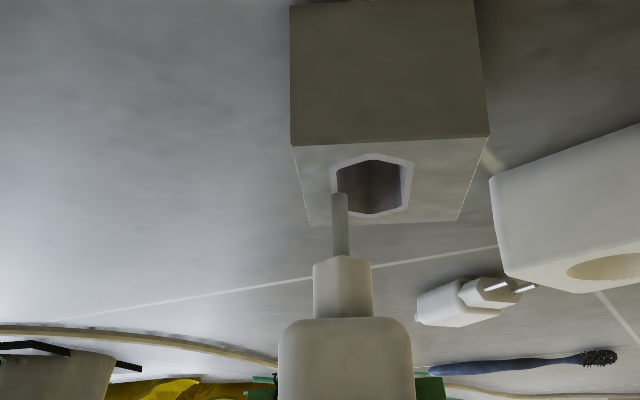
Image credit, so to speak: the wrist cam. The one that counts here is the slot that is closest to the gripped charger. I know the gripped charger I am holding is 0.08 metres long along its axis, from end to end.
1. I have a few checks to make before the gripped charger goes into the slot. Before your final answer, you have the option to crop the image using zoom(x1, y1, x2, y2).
zoom(210, 70, 540, 400)
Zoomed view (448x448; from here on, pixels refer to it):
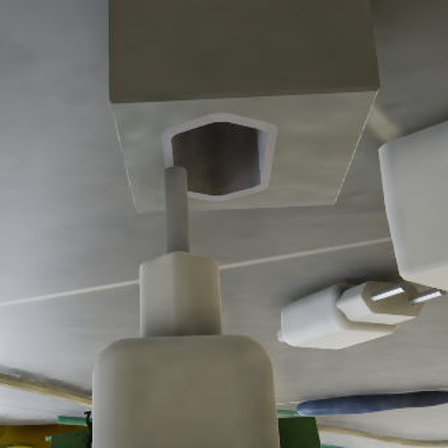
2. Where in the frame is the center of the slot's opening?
(218, 162)
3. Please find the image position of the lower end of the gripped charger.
(176, 193)
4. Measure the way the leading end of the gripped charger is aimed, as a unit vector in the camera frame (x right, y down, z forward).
[-0.02, -0.89, 0.45]
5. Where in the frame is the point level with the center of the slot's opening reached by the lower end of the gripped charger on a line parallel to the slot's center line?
(176, 184)
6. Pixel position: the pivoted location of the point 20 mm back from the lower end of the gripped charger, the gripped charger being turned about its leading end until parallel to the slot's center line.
(180, 301)
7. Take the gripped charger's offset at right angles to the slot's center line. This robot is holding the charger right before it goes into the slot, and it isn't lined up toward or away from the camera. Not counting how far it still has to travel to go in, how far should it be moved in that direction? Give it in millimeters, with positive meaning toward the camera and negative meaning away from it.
+10.0 mm
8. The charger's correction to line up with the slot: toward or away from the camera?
Toward
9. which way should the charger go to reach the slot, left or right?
right
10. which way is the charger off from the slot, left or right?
left
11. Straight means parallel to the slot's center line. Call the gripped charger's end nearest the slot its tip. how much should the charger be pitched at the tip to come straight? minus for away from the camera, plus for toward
+5.5°
